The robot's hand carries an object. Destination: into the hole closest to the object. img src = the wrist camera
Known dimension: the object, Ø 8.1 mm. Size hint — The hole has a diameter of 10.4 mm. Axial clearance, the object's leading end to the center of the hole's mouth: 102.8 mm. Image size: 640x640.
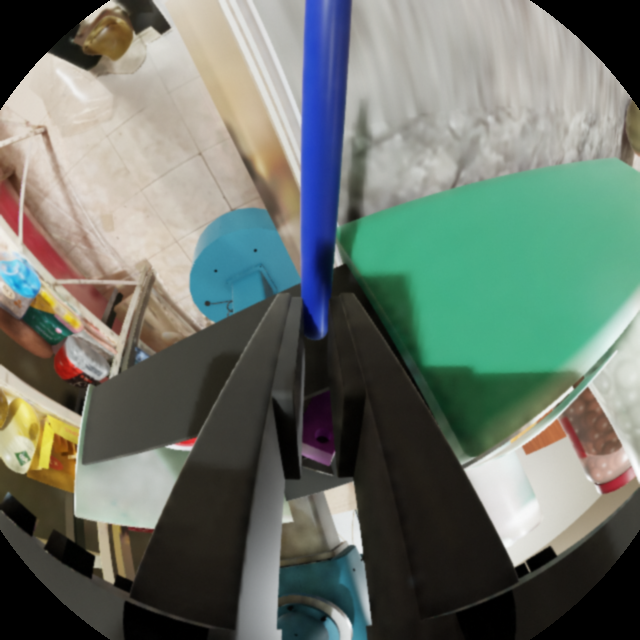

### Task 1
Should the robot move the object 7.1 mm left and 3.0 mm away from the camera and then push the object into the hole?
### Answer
Not yet. That move goes the wrong way. Move the object 7.1 mm right and 3.0 mm away from the camera. Then push it straight in.
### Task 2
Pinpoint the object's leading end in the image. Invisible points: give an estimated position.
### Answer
[314, 333]
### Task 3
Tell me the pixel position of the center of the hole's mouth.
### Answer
[322, 435]
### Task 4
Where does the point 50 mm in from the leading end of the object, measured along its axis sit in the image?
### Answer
[321, 165]
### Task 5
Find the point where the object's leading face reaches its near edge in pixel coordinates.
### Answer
[313, 342]
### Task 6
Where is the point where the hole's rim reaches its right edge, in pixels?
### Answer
[331, 436]
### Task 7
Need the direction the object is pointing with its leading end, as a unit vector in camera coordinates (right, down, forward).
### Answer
[-0.04, 0.70, 0.72]
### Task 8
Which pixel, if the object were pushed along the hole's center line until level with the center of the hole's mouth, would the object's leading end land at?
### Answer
[311, 438]
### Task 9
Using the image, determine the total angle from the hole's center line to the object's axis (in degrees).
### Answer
0 degrees
